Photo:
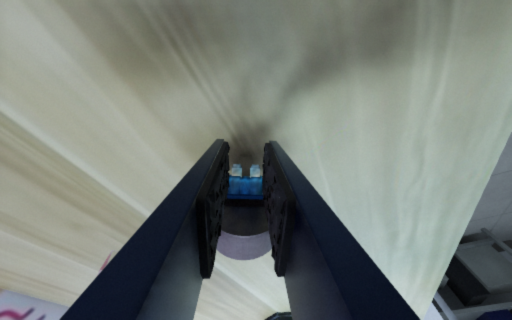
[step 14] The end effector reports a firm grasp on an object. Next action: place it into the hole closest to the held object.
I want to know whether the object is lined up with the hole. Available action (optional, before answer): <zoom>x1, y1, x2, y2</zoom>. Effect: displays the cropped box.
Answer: <zoom>190, 130, 290, 230</zoom>
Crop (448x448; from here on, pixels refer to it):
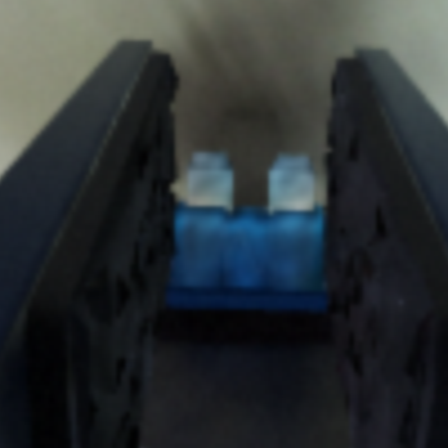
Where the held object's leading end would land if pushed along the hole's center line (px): x=247, y=307
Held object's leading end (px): x=247, y=297
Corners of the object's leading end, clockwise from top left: x=171, y=282, x=324, y=287, x=327, y=312, x=165, y=308
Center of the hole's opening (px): x=249, y=306
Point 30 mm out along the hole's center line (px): x=256, y=100
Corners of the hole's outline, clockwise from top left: x=151, y=272, x=345, y=274, x=354, y=343, x=141, y=343
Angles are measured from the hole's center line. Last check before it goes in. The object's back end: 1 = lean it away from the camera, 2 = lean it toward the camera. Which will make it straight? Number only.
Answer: 2
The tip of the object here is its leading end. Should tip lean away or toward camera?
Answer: away
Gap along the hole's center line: 1.7 mm
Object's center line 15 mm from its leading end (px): x=251, y=184
